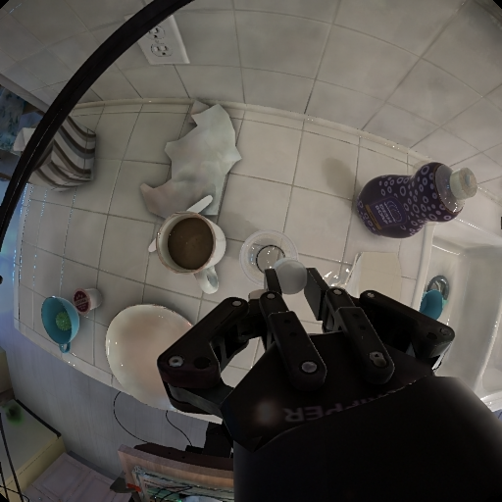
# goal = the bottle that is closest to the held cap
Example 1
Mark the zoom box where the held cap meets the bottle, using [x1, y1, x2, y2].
[230, 200, 330, 300]
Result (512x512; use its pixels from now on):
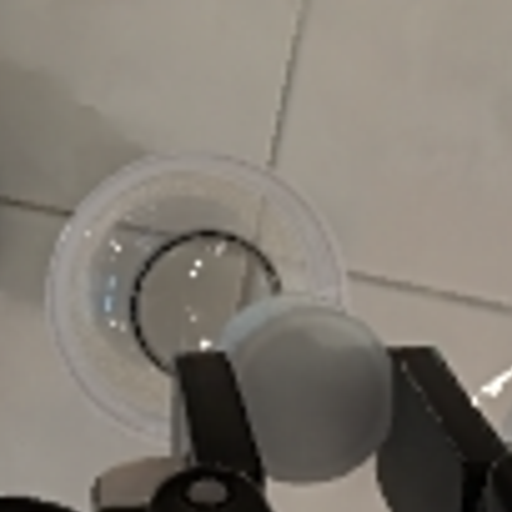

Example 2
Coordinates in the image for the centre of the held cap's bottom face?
(291, 380)

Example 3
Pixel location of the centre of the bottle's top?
(208, 309)

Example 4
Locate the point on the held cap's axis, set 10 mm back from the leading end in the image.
(306, 394)

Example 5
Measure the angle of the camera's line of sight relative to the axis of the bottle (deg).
4

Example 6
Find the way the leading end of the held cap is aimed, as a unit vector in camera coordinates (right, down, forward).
[-0.05, -0.09, 0.99]

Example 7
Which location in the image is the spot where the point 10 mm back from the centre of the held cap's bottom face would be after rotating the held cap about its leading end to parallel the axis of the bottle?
(300, 387)

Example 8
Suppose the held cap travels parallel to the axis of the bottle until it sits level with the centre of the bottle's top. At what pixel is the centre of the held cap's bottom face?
(274, 365)

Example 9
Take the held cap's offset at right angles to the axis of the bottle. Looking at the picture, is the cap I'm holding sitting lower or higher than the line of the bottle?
lower

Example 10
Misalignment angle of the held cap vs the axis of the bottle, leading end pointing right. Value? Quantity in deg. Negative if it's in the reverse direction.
-5

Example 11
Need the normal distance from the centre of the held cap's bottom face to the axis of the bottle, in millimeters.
14.4
